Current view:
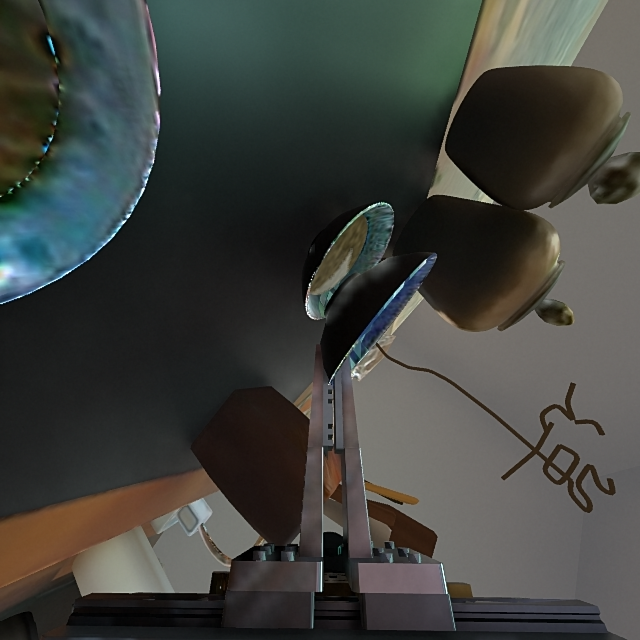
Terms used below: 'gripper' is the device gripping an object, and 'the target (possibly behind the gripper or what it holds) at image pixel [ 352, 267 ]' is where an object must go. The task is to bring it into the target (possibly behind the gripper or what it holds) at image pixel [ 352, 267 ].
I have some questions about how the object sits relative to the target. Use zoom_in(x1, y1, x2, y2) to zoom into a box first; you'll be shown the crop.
zoom_in(120, 130, 420, 430)
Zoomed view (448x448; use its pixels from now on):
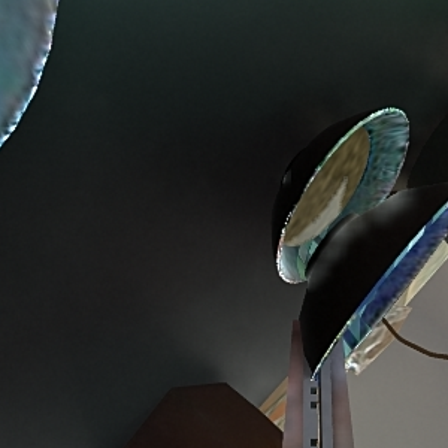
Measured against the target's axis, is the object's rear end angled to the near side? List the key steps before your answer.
If it were straight, the object would be seen about 70° from end-on
It's seen about 75° from end-on
Its rear end leans 75 - 70 = 5° to the far side, so its leading end points to the near side
Answer: no
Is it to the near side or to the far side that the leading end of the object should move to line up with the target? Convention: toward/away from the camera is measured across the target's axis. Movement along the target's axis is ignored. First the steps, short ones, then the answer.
Leading end at (331, 246), target at (347, 205)
Gap along the axis ≈ 16.3 mm
Pushed straight in, it lands at (298, 222)
Its miss has a component of 30.0 px to the near side
Scale that way ≈ 0.98 px/mm
Offset = 30.0 / 0.98 = 30.6 mm
Answer: far side
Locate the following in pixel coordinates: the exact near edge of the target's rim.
(315, 176)
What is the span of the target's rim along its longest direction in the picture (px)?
194
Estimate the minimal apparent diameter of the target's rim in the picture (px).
71
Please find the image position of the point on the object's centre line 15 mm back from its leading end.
(364, 271)
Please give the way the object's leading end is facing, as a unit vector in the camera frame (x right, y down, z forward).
[-0.75, -0.61, 0.27]
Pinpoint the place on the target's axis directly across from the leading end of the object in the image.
(376, 225)
